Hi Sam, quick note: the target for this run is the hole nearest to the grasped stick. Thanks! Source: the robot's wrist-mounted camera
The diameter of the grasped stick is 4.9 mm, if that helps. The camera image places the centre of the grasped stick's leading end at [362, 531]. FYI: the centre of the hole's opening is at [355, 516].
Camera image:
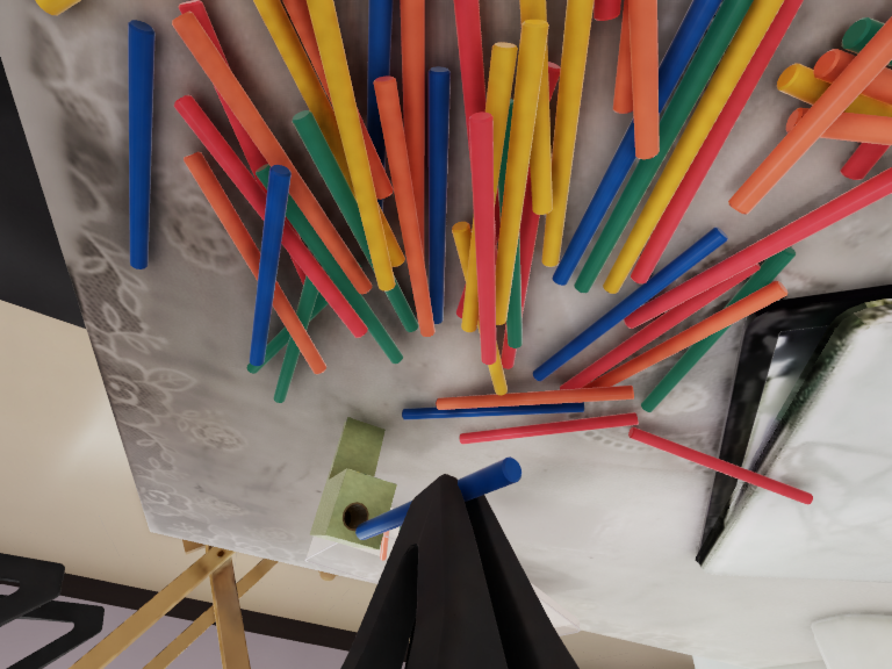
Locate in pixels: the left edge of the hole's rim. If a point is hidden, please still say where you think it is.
[344, 516]

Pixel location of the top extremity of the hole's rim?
[356, 504]

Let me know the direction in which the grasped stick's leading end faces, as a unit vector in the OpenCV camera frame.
[-0.52, 0.48, 0.71]

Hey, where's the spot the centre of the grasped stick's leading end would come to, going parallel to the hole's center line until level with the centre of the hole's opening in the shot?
[358, 531]

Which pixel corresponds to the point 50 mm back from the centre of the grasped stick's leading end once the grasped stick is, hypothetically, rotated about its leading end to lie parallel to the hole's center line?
[416, 530]

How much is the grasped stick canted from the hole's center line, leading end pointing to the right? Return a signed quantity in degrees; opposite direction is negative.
-8

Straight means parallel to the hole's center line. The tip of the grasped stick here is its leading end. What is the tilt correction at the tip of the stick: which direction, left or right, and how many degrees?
Right, 8°

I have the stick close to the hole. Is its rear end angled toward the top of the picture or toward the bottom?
Top

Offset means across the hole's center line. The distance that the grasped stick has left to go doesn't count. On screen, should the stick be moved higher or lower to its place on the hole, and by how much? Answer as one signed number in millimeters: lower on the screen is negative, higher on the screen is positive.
+4.6 mm

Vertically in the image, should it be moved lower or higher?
Higher

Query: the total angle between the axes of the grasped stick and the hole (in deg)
12 degrees

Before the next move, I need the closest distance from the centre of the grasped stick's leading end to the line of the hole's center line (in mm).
4.7 mm
